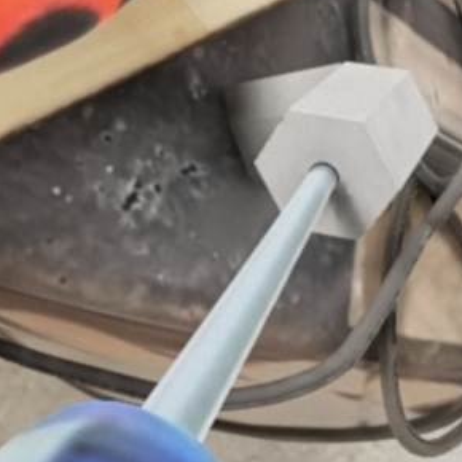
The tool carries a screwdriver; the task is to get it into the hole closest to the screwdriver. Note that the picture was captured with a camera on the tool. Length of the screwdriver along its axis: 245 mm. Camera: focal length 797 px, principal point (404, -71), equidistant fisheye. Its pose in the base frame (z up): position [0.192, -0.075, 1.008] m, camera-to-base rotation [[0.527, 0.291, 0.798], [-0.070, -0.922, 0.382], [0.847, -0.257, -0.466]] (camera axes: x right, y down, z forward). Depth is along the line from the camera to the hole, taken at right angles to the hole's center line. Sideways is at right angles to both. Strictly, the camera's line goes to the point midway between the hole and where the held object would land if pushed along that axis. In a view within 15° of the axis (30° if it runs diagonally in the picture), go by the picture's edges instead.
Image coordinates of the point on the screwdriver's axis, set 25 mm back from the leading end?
(309, 203)
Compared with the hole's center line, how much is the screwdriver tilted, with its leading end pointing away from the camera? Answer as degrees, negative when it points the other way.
16.4
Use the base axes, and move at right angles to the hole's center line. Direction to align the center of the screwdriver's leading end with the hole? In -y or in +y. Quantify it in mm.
1.3 mm -y
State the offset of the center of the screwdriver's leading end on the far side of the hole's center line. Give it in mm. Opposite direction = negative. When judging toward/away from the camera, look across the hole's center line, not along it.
-2.0
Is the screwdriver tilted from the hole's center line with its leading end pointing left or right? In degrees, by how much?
3.8 deg left
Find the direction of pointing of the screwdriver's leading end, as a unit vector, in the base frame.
[0.83, 0.32, -0.46]
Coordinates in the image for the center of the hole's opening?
(324, 177)
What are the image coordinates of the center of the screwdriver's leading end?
(323, 176)
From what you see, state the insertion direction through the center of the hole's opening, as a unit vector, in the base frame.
[0.87, 0.45, -0.20]
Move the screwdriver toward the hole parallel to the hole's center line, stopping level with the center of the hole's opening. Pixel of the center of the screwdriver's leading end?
(327, 171)
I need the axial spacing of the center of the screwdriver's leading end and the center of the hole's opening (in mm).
3.3
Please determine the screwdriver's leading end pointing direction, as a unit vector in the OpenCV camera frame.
[0.03, 0.06, 1.00]
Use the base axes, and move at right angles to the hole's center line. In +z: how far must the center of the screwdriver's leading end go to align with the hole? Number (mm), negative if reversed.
-1.5
